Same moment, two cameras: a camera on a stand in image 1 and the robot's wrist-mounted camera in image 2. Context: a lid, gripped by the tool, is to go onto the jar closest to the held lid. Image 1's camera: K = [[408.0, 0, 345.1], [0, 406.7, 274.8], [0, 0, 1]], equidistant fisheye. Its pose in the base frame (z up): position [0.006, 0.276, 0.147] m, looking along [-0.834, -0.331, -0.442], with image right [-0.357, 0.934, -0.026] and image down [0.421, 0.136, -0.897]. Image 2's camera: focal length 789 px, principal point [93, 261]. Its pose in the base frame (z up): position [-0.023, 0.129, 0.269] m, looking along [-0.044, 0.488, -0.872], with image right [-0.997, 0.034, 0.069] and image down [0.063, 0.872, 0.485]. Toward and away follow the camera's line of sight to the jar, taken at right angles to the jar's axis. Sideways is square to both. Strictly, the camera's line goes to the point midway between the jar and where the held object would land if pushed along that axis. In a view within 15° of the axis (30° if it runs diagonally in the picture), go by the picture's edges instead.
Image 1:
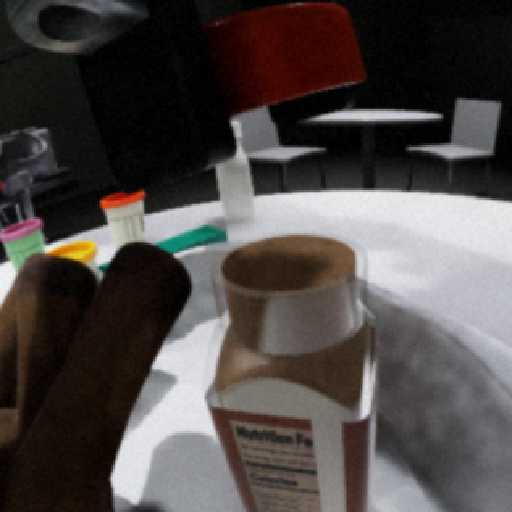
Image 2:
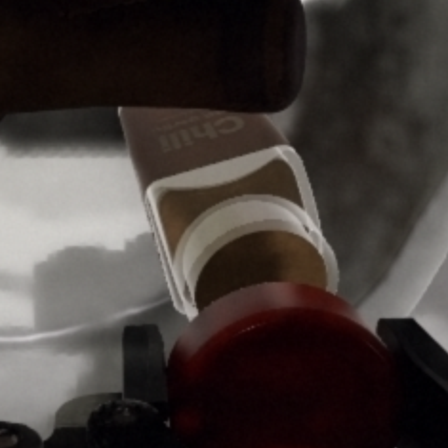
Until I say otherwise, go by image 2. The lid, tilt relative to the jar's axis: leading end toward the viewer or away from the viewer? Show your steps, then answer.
If it were straight, the lid would be seen about 41° from end-on
It's seen about 29° from end-on
Its back end leans 41 - 29 = 12° toward the viewer, so its leading end points away from the viewer
=> away
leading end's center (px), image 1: [259, 107]
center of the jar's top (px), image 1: [288, 258]
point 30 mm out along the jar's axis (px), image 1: [278, 131]
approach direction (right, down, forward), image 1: [0.03, 0.90, 0.44]
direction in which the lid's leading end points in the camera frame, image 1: [0.24, 0.87, 0.43]
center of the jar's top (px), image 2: [261, 289]
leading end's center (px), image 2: [273, 382]
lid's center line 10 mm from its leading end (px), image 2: [283, 406]
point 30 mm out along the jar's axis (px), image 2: [298, 363]
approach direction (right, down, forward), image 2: [-0.07, -0.49, 0.87]
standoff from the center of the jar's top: 35.8 mm
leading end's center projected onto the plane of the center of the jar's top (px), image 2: [233, 291]
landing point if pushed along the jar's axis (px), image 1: [273, 269]
